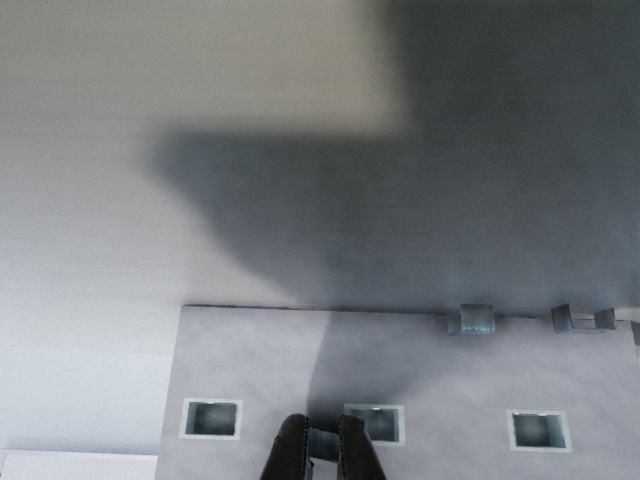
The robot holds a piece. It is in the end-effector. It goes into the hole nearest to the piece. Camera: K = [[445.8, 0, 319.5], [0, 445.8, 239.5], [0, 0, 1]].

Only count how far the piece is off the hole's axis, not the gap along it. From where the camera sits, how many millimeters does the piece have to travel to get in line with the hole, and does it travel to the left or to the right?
12 mm, to the right

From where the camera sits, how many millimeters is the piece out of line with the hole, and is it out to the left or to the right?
12 mm, to the left

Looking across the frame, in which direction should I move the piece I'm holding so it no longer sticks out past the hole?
To the right.

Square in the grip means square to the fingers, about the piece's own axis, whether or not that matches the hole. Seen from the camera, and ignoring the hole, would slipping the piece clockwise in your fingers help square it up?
No

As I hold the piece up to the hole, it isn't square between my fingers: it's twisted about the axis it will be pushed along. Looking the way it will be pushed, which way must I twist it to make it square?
Counterclockwise

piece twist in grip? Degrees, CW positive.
+11°

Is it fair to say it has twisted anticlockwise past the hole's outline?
No

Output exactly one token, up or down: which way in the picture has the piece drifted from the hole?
down

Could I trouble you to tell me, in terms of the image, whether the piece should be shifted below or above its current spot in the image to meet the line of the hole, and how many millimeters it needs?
Above, 4 mm
